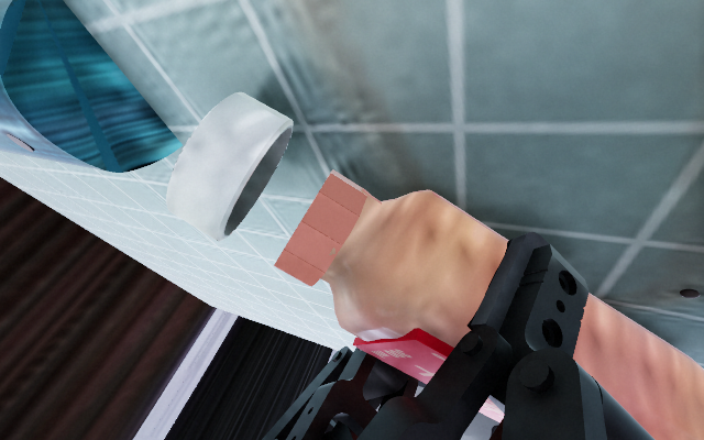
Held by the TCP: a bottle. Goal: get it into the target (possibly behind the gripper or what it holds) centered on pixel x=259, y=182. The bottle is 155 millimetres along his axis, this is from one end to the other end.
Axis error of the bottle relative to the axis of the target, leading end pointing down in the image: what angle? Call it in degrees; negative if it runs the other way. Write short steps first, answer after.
Leading end at x=302, y=217
50 mm back along its center line: x=428, y=291
If it were straight, that would be at x=427, y=289
The difference has a component of 1.3 px down in the image
At about 2.88 px/mm, that's 1.3 / 2.88 = 0.5 mm
Its back end leans asin(0.5 / 50) = 1° that way, so its leading end points up in the image
Answer: -1
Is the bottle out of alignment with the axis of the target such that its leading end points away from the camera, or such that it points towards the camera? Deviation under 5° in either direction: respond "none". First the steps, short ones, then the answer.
Leading end at x=302, y=217
50 mm back along its center line: x=428, y=291
If it were straight, that would be at x=427, y=289
The difference has a component of 1.6 px towards the camera
At about 1.44 px/mm, that's 1.6 / 1.44 = 1.1 mm
Its back end leans asin(1.1 / 50) = 1° that way, so its leading end points away from the camera
Answer: none
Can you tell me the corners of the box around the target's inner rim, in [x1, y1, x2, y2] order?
[223, 127, 291, 235]
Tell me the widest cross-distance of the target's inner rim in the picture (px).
126
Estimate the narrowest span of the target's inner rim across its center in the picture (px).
19
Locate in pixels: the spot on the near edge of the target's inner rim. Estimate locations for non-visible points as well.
x=250, y=175
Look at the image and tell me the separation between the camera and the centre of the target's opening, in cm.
9.7 cm
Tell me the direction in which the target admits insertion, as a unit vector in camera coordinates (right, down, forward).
[-0.85, -0.50, -0.17]
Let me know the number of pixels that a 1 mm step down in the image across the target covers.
3.3
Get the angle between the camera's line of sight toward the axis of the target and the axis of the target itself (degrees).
82
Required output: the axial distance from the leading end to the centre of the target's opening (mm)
16.6
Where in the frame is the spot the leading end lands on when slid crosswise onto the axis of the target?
x=307, y=209
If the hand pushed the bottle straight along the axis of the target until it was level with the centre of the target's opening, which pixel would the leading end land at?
x=256, y=190
